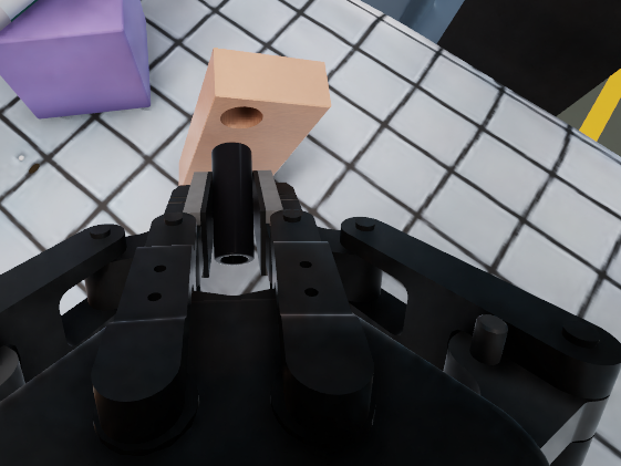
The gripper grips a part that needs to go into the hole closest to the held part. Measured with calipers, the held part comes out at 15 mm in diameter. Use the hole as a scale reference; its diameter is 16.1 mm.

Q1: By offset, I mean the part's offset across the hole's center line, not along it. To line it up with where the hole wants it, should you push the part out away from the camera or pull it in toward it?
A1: Pull in

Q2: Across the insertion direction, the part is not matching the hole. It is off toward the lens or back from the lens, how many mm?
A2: Back from the lens, 4.2 mm.

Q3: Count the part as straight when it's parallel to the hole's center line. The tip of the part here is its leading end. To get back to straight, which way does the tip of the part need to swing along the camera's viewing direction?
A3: Toward the camera

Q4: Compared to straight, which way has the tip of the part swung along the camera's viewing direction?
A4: Away from the camera

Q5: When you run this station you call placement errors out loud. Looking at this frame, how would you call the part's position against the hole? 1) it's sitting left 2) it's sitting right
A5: 1
